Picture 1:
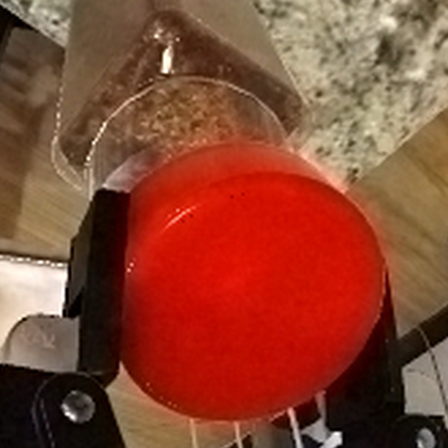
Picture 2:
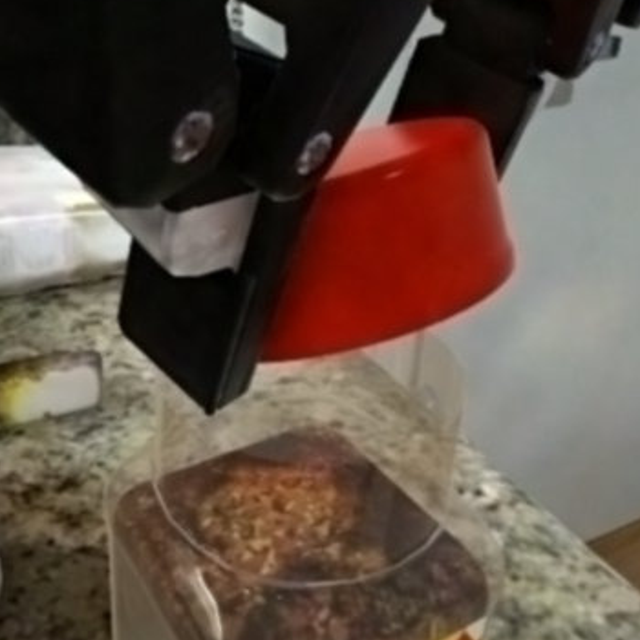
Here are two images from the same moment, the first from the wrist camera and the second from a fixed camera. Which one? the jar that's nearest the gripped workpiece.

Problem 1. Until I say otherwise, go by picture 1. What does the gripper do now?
Swing the gripped workpiece's tail end 9 degrees left and 18 degrees farther from the camera, pivoting on its leading end. Move the gripped workpiece 0.0046 m left and 0.0030 m closer to the camera. Then push it straight on.
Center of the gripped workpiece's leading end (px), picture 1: (229, 265)
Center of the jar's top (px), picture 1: (200, 225)
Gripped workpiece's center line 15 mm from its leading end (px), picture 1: (248, 297)
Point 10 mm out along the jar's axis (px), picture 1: (206, 255)
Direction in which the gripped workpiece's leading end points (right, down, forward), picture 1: [-0.22, -0.37, 0.90]
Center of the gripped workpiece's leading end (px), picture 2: (333, 290)
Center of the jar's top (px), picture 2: (307, 361)
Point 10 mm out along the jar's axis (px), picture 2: (311, 309)
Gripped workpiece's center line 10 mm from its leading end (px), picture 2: (319, 232)
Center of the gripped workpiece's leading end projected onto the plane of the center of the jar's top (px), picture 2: (328, 349)
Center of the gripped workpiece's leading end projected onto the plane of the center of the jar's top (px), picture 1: (221, 230)
